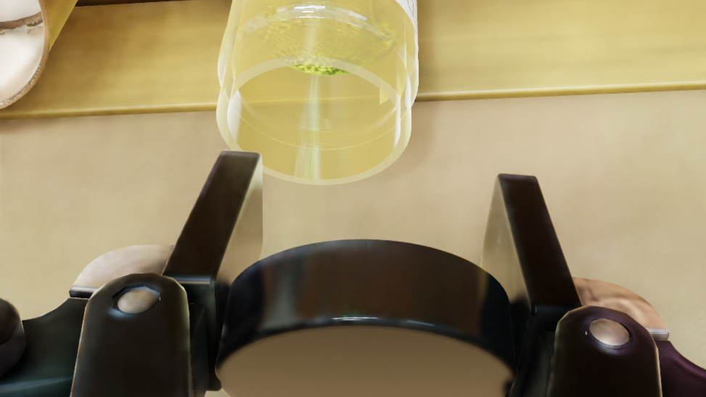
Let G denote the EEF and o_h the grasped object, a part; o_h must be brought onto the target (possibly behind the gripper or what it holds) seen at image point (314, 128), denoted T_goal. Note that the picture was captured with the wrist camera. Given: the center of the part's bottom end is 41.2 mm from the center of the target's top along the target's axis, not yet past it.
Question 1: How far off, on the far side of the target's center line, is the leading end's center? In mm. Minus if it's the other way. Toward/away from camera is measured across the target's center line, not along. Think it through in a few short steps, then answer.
Leading end at [367, 313], target at [314, 128]
Gap along the axis ≈ 41.2 mm
Pushed straight on, it lands at [372, 118]
Its miss has a component of 14.0 px toward the camera
Scale that way ≈ 3.37 px/mm
Offset = 14.0 / 3.37 = 4.2 mm
Answer: -4.2
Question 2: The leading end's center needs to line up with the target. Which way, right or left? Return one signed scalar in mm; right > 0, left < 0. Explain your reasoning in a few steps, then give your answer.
Leading end at [367, 313], target at [314, 128]
Gap along the axis ≈ 41.2 mm
Pushed straight on, it lands at [372, 118]
Its miss has a component of 57.8 px right
Scale that way ≈ 5.09 px/mm
Offset = 57.8 / 5.09 = 11.4 mm
Answer: -11.4
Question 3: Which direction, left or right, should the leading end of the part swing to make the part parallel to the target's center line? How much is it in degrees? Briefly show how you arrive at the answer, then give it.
Leading end at [367, 313]
10 mm back along its center line: [366, 375]
If it were straight, that would be at [366, 375]
The difference has a component of 0.2 px left
At about 6.72 px/mm, that's 0.2 / 6.72 = 0.0 mm
Its back end leans asin(0.0 / 10) = 0° that way
Answer: 0°
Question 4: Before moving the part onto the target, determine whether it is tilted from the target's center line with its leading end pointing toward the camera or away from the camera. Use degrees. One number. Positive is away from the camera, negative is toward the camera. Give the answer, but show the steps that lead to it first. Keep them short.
If it were straight, the part would be seen about 65° from end-on
It's seen about 64° from end-on
Its back end leans 65 - 64 = 1° toward the camera, so its leading end points away from the camera
Answer: 1
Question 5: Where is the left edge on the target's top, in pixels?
[216, 121]
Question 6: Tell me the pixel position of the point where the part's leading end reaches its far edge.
[359, 367]
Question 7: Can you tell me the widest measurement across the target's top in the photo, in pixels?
194 px
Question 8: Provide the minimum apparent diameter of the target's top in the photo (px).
126 px
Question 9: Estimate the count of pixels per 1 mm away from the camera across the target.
3.3
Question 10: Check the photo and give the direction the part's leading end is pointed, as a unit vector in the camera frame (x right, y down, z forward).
[0.02, -0.80, 0.61]
